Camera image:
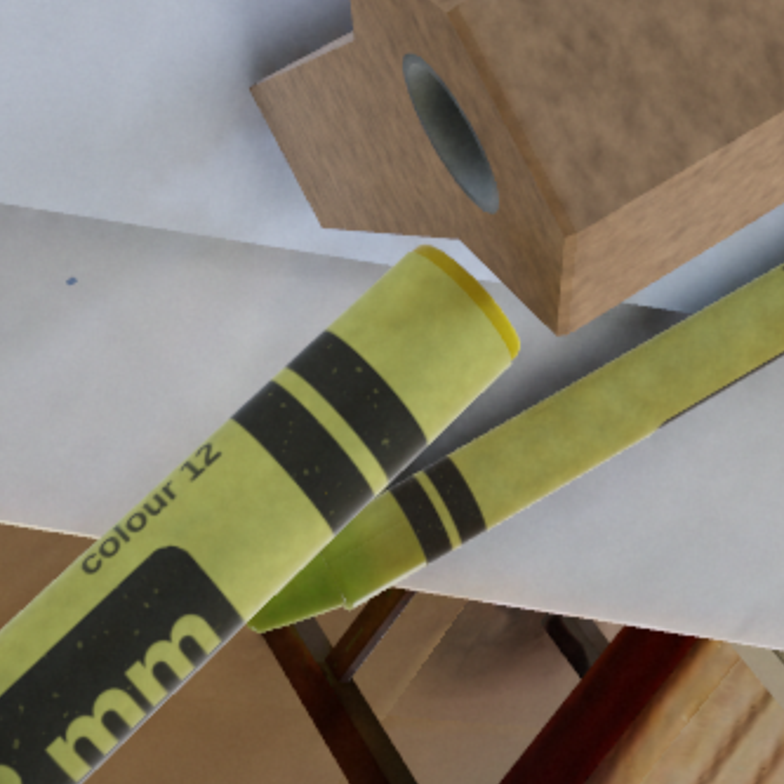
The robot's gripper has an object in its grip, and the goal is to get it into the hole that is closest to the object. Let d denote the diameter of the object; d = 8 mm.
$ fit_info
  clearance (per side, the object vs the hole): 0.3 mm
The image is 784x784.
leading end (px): (471, 296)
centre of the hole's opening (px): (449, 133)
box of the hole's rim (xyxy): [408, 63, 492, 203]
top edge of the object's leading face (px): (421, 239)
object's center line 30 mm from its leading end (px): (31, 715)
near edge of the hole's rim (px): (465, 120)
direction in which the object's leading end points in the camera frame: [0.72, -0.61, 0.34]
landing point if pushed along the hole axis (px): (527, 262)
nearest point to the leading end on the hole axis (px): (393, 164)
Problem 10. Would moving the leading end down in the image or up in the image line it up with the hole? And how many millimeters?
up, 8.2 mm
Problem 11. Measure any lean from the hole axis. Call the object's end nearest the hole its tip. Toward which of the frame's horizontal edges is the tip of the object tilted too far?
Toward the top edge
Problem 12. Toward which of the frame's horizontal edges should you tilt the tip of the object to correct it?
Toward the bottom edge
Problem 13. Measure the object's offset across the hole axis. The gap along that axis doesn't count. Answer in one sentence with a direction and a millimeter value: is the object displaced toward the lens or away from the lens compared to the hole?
It is displaced 0.9 mm toward the lens.
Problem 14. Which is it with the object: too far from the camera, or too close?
Too close to the camera, 0.9 mm.
